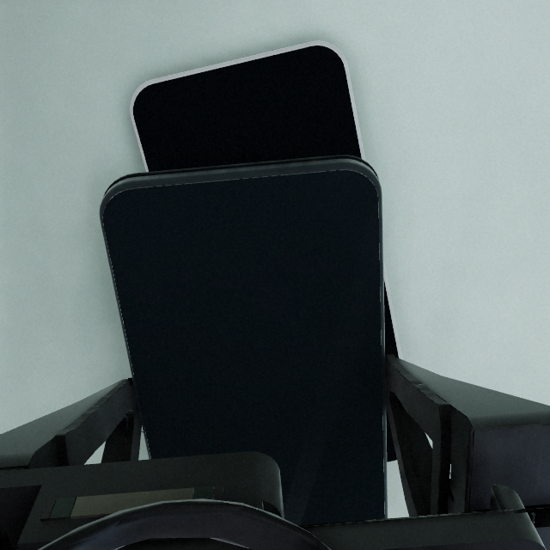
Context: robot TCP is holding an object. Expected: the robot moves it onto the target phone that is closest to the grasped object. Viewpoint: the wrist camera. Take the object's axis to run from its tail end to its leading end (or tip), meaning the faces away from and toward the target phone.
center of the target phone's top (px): (283, 288)
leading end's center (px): (262, 388)
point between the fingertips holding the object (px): (261, 383)
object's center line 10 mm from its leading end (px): (262, 406)
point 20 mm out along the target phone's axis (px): (285, 308)
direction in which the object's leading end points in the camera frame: [-0.03, -0.40, 0.91]
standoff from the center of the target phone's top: 1.4 cm
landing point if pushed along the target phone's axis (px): (262, 370)
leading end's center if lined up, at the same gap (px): (285, 302)

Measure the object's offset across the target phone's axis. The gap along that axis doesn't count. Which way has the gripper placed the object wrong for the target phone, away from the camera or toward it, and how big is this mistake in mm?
Away from the camera, 30 mm.

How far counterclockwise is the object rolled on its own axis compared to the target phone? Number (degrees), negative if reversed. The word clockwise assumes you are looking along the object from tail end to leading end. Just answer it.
-8

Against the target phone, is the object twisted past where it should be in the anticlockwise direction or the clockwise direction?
clockwise

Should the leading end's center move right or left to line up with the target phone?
right

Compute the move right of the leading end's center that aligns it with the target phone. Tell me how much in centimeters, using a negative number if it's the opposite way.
0.8

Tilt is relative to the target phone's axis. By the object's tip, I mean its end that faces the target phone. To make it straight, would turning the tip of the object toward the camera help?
No
